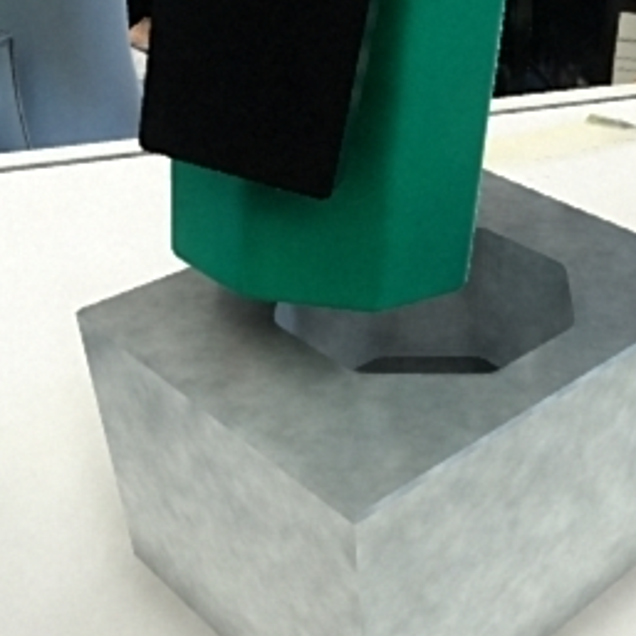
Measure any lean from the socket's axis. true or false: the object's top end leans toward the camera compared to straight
false

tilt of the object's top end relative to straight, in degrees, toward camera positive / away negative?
-7°

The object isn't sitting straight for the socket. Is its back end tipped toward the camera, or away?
Away

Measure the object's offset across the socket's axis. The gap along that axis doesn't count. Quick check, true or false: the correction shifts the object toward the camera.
True

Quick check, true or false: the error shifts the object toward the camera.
False

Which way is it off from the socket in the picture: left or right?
Left

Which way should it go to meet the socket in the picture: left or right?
Right

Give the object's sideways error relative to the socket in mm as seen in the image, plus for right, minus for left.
-13.6 mm

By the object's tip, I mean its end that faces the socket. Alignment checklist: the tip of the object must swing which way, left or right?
right

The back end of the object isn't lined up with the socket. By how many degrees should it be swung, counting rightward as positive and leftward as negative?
-7°

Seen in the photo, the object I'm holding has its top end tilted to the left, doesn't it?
No
